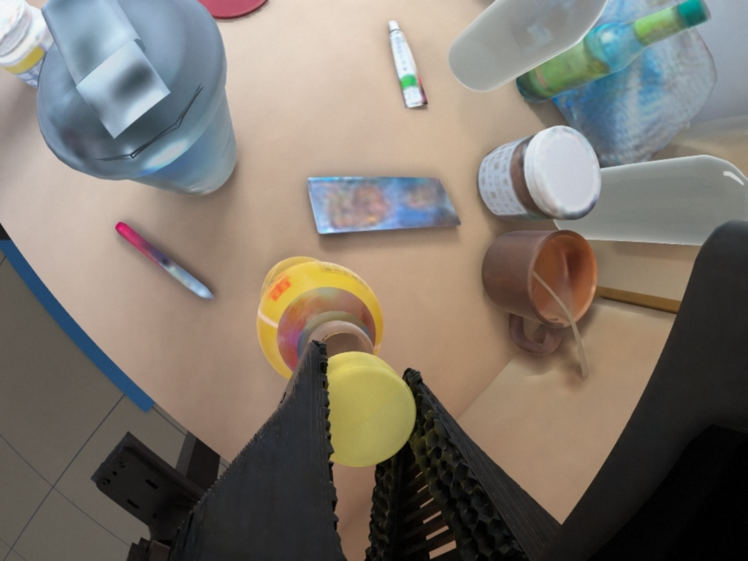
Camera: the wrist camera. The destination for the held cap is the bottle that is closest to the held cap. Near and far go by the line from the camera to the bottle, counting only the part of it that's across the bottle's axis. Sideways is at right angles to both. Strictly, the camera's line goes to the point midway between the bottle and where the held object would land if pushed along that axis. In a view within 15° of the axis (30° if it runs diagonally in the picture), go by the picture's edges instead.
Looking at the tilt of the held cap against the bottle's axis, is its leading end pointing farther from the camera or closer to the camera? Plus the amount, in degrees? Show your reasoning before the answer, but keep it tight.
If it were straight, the held cap would be seen about 27° from end-on
It's seen about 22° from end-on
Its back end leans 27 - 22 = 5° closer to the camera, so its leading end points farther from the camera
=> 5° farther
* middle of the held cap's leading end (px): (352, 400)
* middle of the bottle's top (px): (342, 359)
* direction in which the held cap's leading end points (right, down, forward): [-0.24, -0.02, 0.97]
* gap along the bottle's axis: 34.9 mm
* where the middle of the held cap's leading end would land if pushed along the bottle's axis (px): (332, 364)
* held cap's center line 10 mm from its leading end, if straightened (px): (360, 413)
